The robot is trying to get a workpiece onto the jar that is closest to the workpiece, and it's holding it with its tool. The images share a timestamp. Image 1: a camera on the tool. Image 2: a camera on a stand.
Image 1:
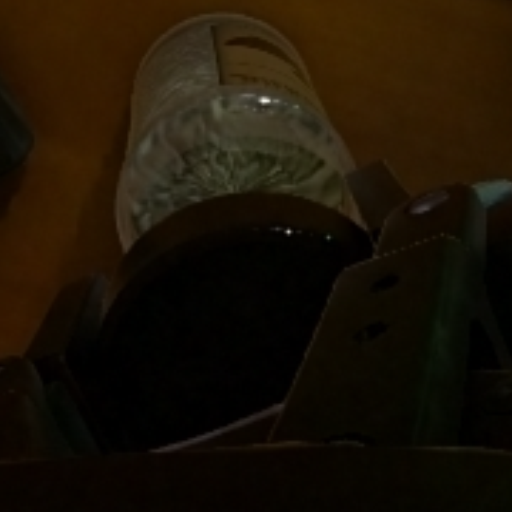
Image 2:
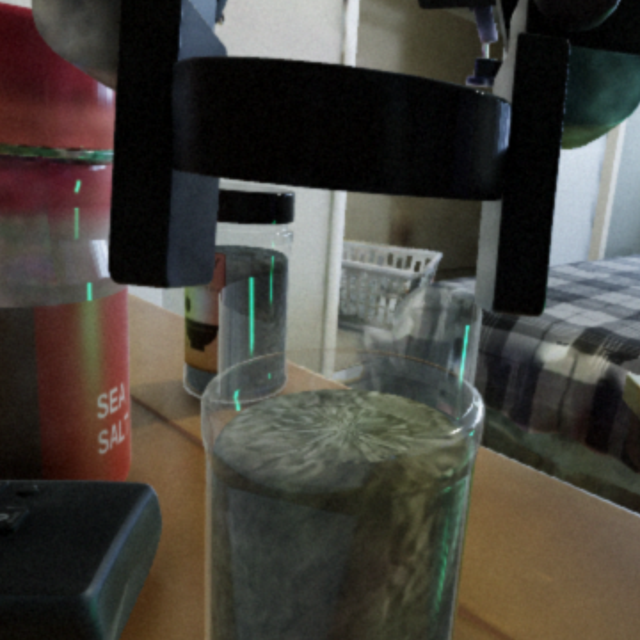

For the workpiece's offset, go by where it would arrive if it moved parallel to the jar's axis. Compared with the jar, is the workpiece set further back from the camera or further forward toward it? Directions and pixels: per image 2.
Further forward
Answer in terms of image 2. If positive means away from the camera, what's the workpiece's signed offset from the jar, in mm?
-4.1 mm
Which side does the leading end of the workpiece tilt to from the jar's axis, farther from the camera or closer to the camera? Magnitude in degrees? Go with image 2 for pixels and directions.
closer, 1 degree
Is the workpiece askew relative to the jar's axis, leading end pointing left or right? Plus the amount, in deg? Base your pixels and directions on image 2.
right, 1 degree
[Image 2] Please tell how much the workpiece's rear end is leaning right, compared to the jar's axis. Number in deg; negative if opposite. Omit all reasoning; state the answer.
-1
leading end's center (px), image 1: [253, 328]
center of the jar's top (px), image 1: [240, 214]
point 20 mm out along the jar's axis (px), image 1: [248, 265]
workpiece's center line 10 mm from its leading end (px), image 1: [257, 364]
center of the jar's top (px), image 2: [350, 385]
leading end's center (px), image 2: [347, 183]
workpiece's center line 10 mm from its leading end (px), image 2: [351, 110]
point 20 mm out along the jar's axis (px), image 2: [358, 263]
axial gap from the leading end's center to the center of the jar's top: 32.1 mm
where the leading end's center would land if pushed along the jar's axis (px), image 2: [334, 394]
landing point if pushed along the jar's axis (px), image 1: [239, 238]
